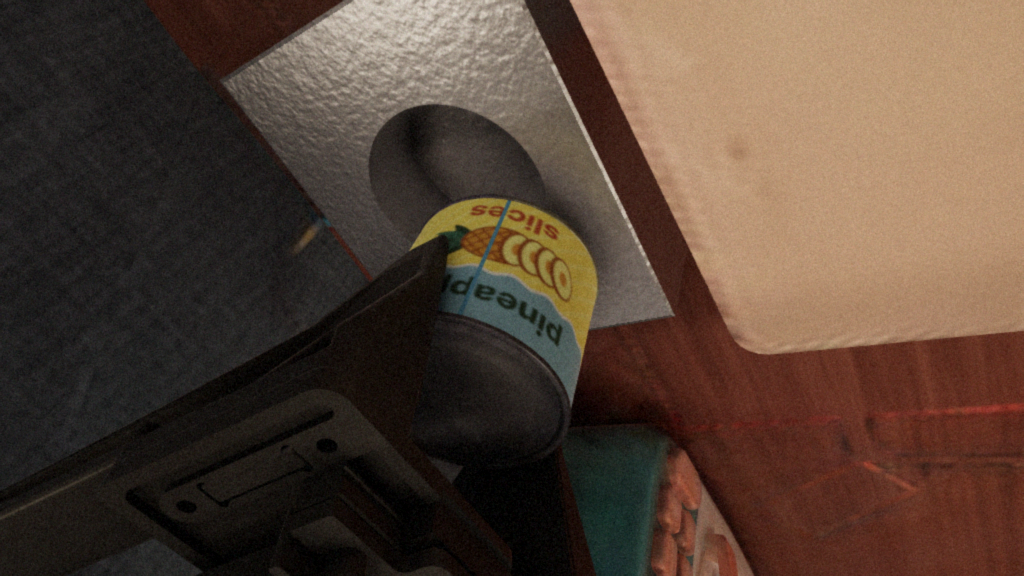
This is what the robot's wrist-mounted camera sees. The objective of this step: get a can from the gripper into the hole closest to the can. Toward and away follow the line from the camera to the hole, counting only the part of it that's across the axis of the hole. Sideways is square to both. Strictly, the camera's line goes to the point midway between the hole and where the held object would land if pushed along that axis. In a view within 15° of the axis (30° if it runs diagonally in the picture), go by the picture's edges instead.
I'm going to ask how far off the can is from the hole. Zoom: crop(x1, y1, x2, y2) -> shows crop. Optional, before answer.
crop(250, 0, 770, 520)
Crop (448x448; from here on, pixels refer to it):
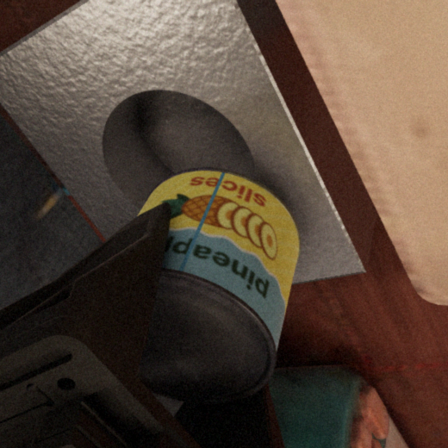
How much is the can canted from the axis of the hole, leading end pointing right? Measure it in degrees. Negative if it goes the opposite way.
-3
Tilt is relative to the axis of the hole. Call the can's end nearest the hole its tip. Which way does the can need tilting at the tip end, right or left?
Right
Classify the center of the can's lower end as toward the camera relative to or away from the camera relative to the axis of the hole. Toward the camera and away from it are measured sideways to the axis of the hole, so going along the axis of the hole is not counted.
Away
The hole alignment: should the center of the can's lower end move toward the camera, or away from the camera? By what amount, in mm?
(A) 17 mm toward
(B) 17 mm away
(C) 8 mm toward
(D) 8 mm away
C
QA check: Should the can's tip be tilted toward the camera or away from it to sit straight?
The tip should be tilted 3° toward the camera.
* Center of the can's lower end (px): (219, 236)
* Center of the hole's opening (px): (176, 167)
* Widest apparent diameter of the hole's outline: 167 px
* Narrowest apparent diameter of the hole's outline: 125 px
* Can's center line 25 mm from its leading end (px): (203, 279)
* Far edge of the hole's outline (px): (151, 218)
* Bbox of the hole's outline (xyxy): [102, 89, 255, 231]
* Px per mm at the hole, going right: 2.5
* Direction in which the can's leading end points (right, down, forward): [0.23, -0.65, 0.73]
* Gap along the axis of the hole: 14 mm
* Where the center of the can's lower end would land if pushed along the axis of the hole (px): (230, 215)
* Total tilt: 4°
